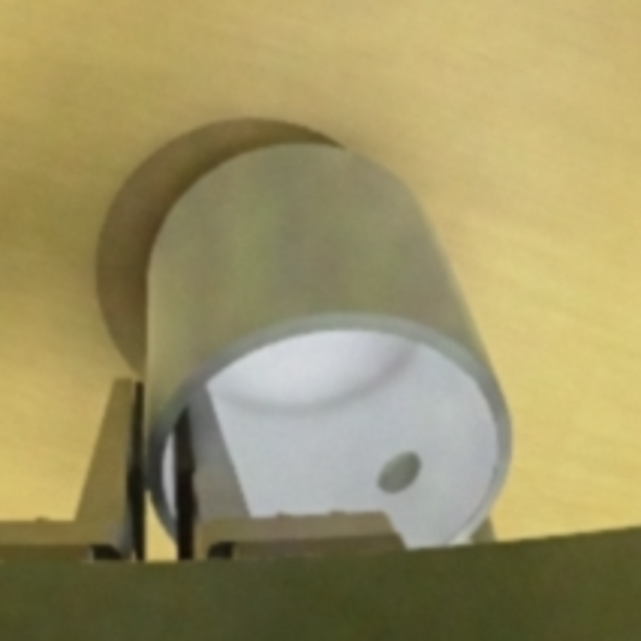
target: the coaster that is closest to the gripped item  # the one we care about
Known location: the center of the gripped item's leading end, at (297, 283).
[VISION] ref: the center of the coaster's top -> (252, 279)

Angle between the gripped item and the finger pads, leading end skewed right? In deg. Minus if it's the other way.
+4

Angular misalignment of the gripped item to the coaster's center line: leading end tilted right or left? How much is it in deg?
left, 3 deg

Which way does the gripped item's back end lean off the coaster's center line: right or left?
right

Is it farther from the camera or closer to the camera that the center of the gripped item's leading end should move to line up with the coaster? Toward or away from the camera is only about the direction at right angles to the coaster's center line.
farther

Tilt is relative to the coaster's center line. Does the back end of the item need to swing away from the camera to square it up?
No

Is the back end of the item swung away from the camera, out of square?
Yes

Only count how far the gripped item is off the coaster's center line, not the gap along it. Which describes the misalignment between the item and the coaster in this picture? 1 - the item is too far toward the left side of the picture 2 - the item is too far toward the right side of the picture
2

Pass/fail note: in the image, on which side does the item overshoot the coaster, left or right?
Right
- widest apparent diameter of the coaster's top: 317 px
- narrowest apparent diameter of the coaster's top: 304 px
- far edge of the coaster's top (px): (258, 425)
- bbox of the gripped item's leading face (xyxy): [150, 143, 440, 403]
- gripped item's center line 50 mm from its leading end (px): (314, 375)
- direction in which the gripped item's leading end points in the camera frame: [0.03, -0.52, 0.85]

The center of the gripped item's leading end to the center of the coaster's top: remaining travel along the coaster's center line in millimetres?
Can't tell exactly at this size: about 0 to 15 mm. A closer look would settle it.
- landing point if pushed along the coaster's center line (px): (295, 273)
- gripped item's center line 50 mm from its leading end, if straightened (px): (304, 339)
